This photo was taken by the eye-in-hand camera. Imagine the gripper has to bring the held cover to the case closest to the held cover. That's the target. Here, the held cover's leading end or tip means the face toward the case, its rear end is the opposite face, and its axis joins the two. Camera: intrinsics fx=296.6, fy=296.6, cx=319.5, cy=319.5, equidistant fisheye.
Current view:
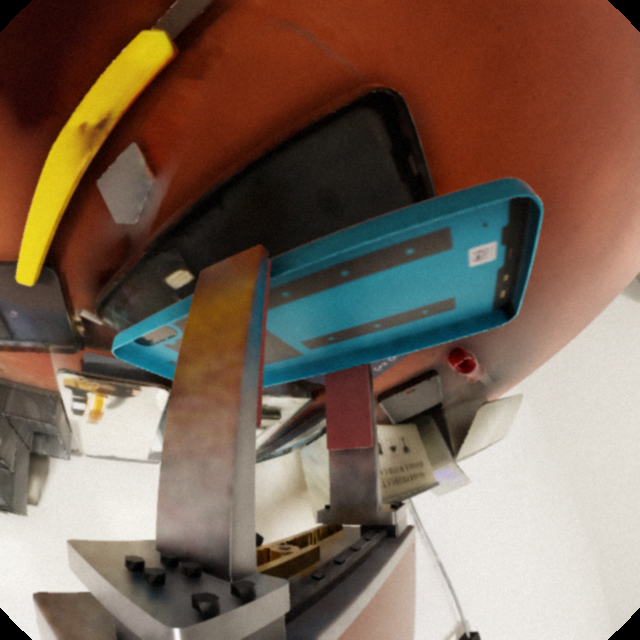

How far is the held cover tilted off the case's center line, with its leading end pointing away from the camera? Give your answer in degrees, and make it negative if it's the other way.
-9
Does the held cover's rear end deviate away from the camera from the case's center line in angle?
yes
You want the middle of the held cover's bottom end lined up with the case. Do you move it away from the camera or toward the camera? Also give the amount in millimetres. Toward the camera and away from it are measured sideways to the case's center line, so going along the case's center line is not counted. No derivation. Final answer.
toward, 6 mm
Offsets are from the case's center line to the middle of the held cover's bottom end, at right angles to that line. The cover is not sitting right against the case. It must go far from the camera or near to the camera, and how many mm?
Near to the camera, by 6 mm.
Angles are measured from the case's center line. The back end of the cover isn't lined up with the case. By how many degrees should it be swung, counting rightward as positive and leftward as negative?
+12°
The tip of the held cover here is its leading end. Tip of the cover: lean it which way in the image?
Left
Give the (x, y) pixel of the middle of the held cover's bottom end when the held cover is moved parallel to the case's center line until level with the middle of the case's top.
[288, 265]
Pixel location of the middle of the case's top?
[261, 261]
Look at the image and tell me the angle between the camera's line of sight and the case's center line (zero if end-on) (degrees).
39°
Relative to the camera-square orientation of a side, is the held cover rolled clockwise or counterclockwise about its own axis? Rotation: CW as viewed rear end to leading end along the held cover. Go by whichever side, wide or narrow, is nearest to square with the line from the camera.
counterclockwise
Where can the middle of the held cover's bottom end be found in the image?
[306, 320]
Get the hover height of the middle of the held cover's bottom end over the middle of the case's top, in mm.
34 mm
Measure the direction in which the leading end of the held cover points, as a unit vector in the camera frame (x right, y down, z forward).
[-0.08, -0.87, 0.49]
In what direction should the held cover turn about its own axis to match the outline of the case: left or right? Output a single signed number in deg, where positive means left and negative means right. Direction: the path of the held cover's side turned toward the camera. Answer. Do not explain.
1
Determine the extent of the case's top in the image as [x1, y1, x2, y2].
[85, 75, 446, 373]
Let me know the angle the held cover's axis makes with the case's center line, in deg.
15°
